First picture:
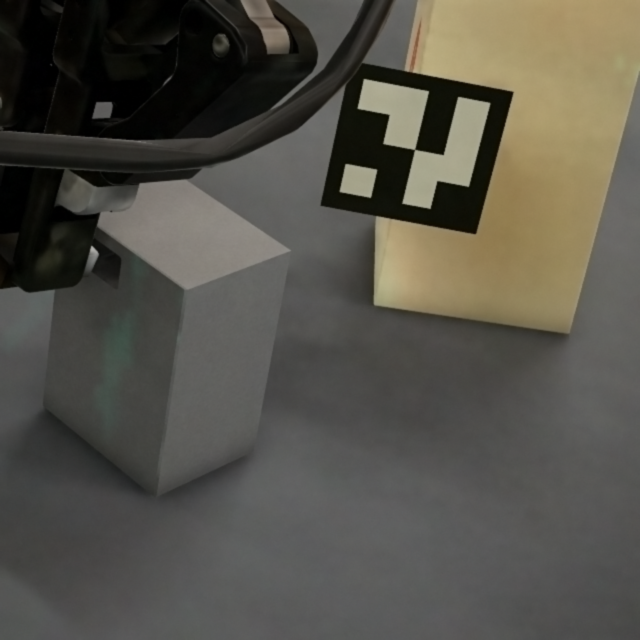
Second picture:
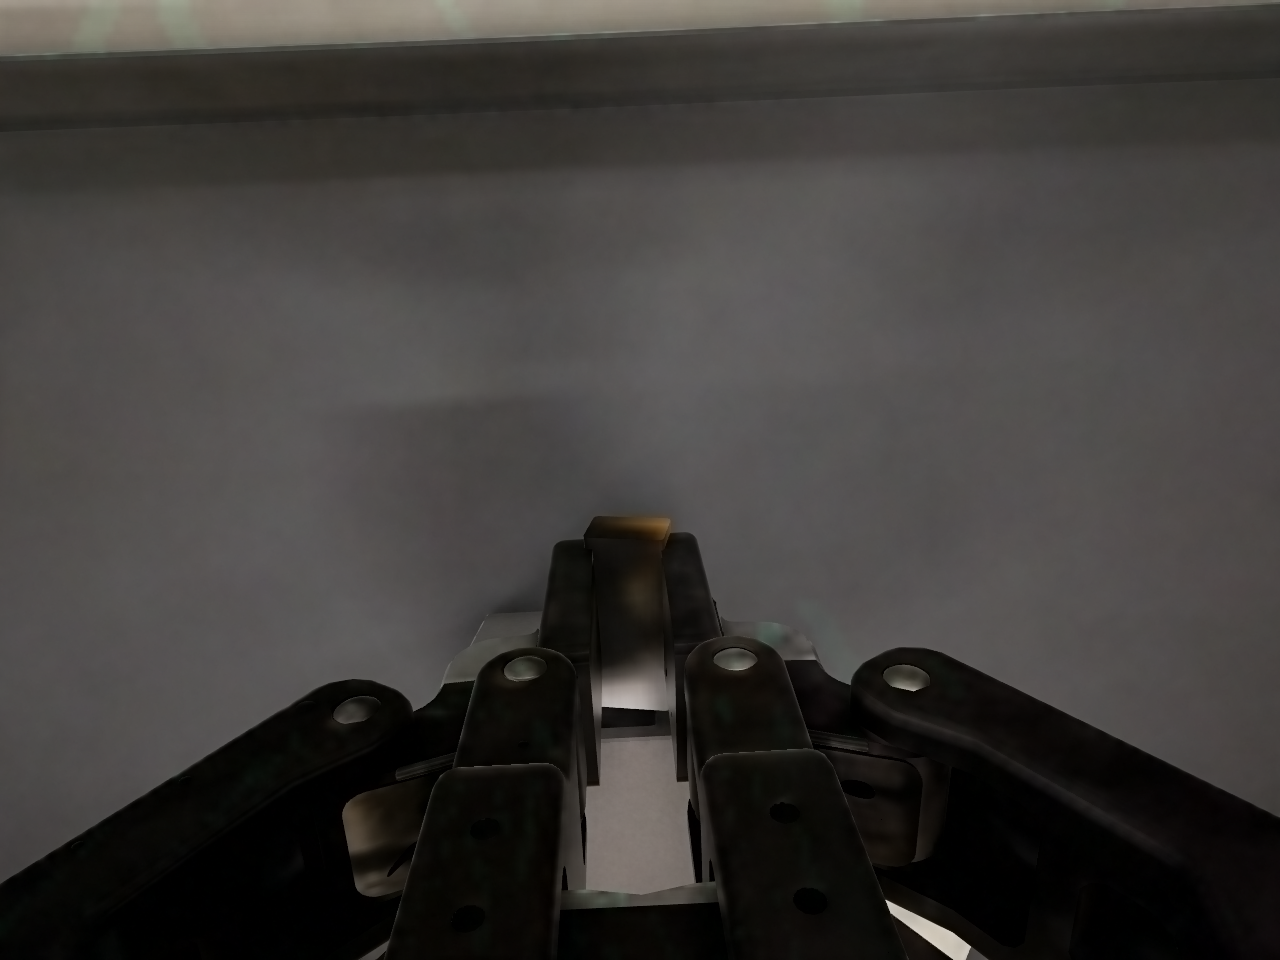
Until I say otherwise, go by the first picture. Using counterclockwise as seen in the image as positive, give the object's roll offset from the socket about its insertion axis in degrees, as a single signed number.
-10.4
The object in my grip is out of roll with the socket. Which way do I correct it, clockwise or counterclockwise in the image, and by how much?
Counterclockwise, by 10.4°.
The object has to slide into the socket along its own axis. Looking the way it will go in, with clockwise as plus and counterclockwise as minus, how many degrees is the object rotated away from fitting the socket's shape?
+10.4°
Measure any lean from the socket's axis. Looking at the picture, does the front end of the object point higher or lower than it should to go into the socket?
lower
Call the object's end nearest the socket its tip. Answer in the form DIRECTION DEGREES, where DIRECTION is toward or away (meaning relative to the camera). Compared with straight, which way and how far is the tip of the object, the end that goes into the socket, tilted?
away 6.7
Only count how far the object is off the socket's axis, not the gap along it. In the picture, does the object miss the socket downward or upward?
It misses upward in the picture.
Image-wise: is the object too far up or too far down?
Too far up
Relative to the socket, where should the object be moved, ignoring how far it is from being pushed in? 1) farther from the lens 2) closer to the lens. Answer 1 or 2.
2
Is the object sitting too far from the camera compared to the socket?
Yes
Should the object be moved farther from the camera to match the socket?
No
